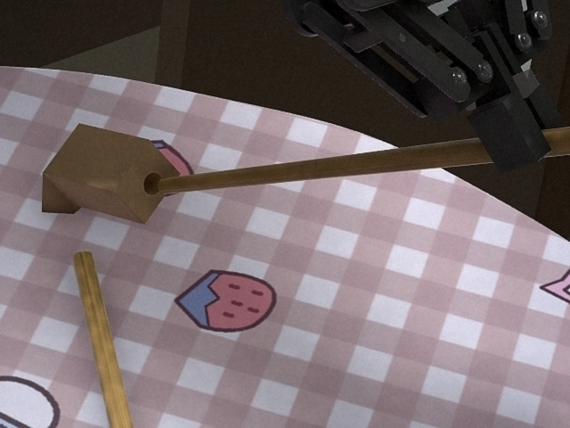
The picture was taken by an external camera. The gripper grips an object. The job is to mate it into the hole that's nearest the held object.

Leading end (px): (161, 186)
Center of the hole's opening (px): (152, 183)
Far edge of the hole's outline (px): (161, 186)
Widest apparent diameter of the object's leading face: 16 px
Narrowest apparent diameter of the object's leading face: 12 px
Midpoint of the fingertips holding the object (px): (541, 162)
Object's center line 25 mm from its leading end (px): (213, 180)
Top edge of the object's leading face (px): (162, 178)
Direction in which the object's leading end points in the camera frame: [-0.69, 0.06, 0.72]
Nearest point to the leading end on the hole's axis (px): (157, 185)
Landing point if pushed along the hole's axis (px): (157, 185)
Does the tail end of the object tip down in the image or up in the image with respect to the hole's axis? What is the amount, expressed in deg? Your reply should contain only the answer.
13° up
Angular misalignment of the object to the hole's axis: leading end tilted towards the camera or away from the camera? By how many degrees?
0°
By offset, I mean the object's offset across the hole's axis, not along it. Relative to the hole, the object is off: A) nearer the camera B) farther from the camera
B
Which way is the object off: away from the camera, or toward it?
away
